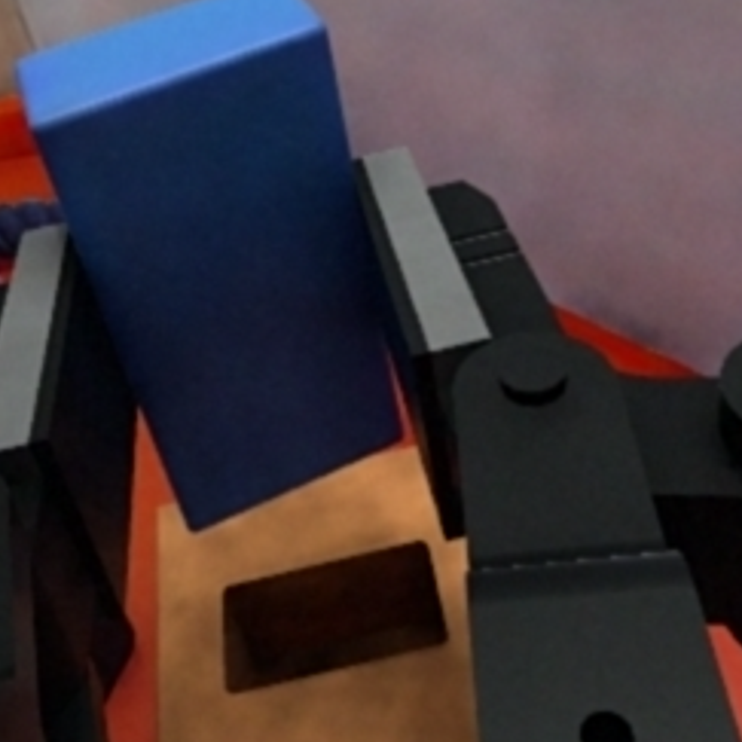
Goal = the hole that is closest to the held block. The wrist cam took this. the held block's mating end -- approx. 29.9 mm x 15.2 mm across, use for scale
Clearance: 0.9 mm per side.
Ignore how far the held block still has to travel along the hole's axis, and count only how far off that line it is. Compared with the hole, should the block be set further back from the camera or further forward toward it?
Further forward
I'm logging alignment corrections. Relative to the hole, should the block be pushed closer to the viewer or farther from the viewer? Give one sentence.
It should be pushed closer to the viewer.
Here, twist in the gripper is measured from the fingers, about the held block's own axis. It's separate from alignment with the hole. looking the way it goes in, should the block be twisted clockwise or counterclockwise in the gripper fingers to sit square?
clockwise
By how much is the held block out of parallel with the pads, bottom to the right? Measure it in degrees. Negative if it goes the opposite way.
1
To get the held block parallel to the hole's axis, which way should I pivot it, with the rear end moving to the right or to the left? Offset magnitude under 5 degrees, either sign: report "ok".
ok
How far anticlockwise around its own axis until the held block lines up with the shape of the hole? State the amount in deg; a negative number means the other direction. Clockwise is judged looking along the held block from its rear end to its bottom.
-14
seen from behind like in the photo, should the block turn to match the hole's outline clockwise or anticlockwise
clockwise
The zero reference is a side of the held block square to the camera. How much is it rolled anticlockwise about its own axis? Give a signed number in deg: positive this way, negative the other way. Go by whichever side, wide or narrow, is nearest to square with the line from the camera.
6
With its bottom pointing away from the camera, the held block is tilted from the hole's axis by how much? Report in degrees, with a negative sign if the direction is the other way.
0
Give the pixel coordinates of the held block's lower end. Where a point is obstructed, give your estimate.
x=284, y=449
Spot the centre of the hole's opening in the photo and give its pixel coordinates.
x=330, y=613
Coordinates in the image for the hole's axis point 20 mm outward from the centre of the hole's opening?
x=302, y=527
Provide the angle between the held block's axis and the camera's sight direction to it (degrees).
42 degrees
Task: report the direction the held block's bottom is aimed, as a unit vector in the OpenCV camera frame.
[0.17, 0.80, 0.57]
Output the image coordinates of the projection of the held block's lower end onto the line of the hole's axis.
x=288, y=482
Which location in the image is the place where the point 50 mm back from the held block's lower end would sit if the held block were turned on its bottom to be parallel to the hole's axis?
x=183, y=132
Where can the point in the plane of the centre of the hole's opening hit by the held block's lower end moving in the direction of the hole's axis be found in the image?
x=325, y=579
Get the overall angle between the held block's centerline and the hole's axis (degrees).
0 degrees
